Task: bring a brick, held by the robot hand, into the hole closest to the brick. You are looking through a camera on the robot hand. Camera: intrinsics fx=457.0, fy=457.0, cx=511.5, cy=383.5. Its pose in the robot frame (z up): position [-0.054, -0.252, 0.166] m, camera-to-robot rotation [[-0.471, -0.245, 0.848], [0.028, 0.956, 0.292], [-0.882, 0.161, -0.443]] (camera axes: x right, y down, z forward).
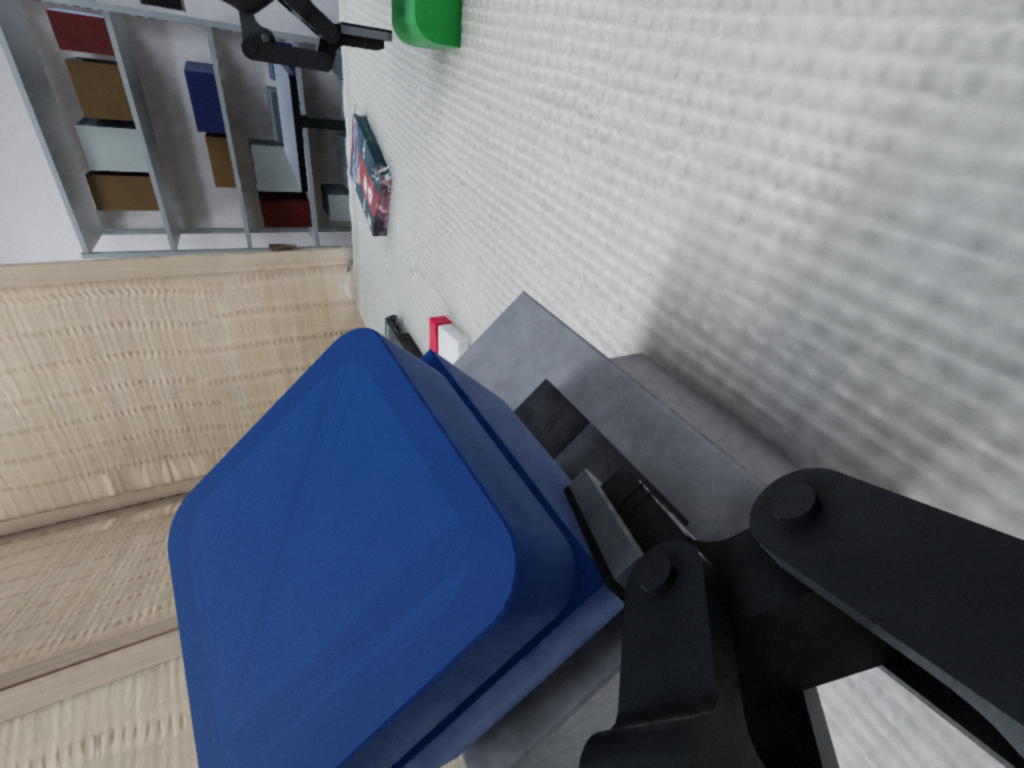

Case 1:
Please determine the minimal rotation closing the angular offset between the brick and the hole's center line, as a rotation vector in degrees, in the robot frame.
[2, 8, 8]
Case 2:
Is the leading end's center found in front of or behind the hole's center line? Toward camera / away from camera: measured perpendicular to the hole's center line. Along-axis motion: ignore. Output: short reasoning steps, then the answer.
Leading end at (483, 557), hole at (525, 516)
Gap along the axis ≈ 7.8 mm
Pushed straight in, it lands at (499, 562)
Its miss has a component of 8.5 px away from the viewer
Scale that way ≈ 2.9 px/mm
Offset = 8.5 / 2.9 = 2.9 mm
Answer: behind
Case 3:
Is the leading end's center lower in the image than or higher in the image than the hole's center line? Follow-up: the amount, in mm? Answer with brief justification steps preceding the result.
Leading end at (483, 557), hole at (525, 516)
Gap along the axis ≈ 7.8 mm
Pushed straight in, it lands at (499, 562)
Its miss has a component of 52.5 px toward the bottom of the picture
Scale that way ≈ 3.73 px/mm
Offset = 52.5 / 3.73 = 14.1 mm
Answer: lower, 14.1 mm
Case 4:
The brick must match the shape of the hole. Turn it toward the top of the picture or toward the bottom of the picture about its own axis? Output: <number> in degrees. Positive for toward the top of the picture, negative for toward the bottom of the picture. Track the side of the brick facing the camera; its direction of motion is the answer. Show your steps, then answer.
Across its leading end, its midline runs from (431, 471) to (553, 671)
Matched to the hole, that would run from (429, 472) to (555, 669)
So it's rolled about 1° toward the bottom of the picture
Answer: 1
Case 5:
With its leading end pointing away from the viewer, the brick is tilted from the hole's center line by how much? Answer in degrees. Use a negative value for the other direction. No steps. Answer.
10
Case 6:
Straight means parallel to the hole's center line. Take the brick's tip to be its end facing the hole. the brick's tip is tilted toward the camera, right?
no
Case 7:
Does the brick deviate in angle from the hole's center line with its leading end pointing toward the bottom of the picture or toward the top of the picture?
up
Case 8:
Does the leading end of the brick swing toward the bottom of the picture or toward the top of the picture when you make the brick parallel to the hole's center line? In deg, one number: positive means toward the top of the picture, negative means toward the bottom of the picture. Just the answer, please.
-6
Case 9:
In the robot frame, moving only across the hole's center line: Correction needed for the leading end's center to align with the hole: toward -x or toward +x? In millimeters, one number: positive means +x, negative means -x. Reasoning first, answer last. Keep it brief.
Move toward the bottom of the picture ≈ -14.1 mm, along [-0.30, 0.75, 0.59]
Move away from the viewer ≈ -2.9 mm, along [0.93, 0.08, 0.36]
x: -14.1 × -0.3 + -2.9 × 0.93 = 1.5 mm
Answer: 1.5
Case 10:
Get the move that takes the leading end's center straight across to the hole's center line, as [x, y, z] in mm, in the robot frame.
[1.5, -10.8, -9.4]
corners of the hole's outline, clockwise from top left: (546, 378), (690, 522), (497, 706), (414, 512)
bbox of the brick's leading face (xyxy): [361, 399, 654, 758]
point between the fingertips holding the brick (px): (497, 605)
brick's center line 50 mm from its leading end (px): (342, 545)
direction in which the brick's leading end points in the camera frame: [0.45, 0.35, 0.82]
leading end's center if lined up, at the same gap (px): (510, 509)
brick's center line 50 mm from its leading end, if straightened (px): (328, 505)
